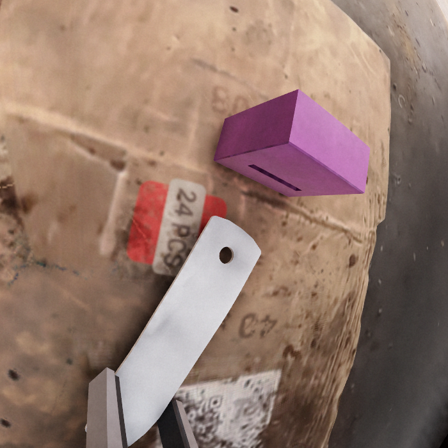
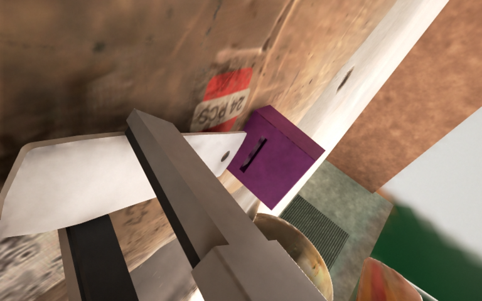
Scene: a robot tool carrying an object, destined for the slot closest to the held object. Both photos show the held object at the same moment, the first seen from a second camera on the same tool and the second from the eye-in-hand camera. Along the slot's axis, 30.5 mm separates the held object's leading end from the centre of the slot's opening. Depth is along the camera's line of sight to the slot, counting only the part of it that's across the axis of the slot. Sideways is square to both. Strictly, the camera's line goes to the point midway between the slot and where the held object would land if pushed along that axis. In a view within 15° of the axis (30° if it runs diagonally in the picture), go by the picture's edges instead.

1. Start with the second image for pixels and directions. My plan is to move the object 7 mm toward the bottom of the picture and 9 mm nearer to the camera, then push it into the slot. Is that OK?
Not yet. That move goes the wrong way. Swing the object's back end 7° toward the bottom of the picture and 16° further from the camera, pivoting on its leading end. Twist it 6° clockwise, as seen from its back end. Move the object 7 mm toward the bottom of the picture and 9 mm further from the camera. Then slide it straight in.
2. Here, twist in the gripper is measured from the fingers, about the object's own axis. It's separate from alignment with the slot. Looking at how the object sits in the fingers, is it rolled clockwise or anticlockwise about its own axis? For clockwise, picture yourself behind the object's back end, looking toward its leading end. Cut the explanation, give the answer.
anticlockwise
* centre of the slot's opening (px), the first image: (276, 178)
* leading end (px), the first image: (241, 229)
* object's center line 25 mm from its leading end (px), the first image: (215, 273)
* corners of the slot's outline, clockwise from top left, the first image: (247, 165), (253, 164), (302, 190), (295, 190)
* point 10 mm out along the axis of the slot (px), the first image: (272, 196)
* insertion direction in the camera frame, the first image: [0.28, -0.95, 0.14]
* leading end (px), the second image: (233, 154)
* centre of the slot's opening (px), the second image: (252, 155)
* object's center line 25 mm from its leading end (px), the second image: (216, 157)
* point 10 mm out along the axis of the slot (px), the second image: (245, 159)
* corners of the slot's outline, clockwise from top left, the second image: (262, 135), (267, 139), (243, 173), (239, 169)
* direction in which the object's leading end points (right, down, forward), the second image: [0.36, -0.06, 0.93]
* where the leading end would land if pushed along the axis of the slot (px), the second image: (256, 141)
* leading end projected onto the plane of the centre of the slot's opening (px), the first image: (256, 171)
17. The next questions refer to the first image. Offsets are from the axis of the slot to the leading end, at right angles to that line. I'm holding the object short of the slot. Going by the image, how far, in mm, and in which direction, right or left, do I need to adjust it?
11 mm, right
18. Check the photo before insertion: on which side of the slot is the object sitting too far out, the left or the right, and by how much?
The left, 11 mm
